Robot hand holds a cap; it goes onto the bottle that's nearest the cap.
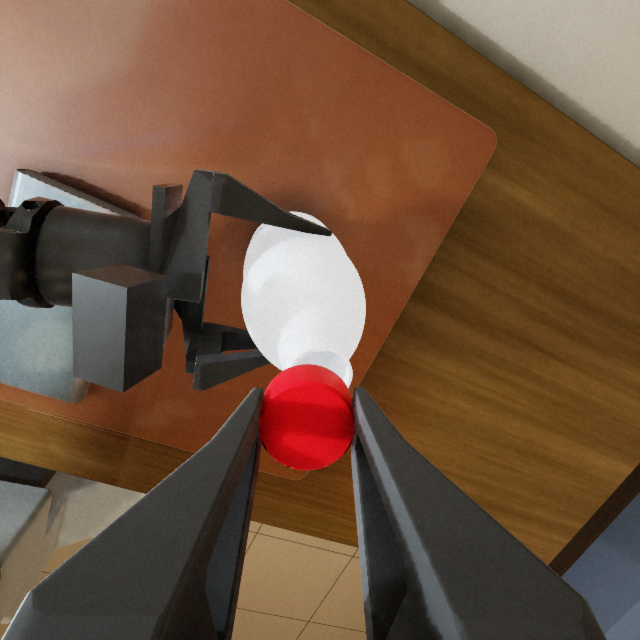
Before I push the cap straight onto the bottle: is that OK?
No. Tilt the cap's tail end 4° right and 8° away from the camera, pivoting on its leading end. Shift the cap 7 mm right and 2 mm towards the camera. Then push it straight on.

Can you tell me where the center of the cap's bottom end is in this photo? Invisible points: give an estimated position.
(307, 405)

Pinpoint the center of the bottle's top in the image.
(321, 376)

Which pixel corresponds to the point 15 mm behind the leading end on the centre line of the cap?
(307, 427)

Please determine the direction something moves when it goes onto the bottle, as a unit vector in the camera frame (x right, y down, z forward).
[-0.12, -0.35, 0.93]

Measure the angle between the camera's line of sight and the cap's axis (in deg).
26°

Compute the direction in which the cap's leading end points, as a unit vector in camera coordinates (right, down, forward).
[-0.03, -0.23, 0.97]

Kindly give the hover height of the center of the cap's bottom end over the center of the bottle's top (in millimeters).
14 mm

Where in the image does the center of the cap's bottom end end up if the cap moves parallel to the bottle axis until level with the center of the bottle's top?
(304, 385)

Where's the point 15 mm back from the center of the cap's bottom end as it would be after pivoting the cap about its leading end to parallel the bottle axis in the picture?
(311, 433)
